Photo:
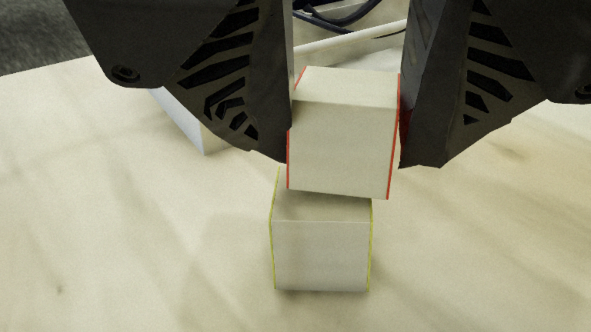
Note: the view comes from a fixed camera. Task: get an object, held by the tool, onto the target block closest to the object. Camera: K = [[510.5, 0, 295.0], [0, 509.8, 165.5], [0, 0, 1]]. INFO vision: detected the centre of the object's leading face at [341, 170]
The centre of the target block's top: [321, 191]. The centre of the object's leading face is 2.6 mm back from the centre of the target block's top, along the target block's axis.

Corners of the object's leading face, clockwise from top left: [302, 145], [390, 154], [388, 200], [286, 189]
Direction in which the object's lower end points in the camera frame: [-0.02, 0.87, 0.50]
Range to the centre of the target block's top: 15.8 cm
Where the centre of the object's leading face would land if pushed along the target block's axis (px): [341, 177]
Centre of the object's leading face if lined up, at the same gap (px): [321, 184]
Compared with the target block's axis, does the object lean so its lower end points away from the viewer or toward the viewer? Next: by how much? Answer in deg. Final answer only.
Toward, 4.1 degrees
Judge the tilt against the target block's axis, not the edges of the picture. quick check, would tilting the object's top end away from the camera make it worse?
yes
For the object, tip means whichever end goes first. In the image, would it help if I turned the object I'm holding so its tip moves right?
Yes
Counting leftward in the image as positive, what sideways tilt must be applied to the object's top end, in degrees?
2.7°
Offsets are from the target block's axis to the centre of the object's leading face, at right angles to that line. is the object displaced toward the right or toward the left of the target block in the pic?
toward the right
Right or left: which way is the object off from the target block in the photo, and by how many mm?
Right, 6.1 mm
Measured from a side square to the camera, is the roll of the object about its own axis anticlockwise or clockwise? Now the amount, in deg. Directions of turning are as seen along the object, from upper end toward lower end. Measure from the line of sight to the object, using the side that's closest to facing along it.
Clockwise, 3.9 degrees
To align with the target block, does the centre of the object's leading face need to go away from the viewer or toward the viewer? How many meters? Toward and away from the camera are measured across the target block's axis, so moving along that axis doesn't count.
Toward, 0.0075 m
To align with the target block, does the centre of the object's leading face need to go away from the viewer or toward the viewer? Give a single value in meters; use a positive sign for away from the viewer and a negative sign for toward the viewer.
-0.0075
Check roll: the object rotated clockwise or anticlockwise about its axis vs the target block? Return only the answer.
Clockwise
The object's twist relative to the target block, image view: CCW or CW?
CW
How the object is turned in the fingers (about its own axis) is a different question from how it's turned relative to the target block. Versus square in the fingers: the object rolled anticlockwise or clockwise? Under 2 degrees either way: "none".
Clockwise
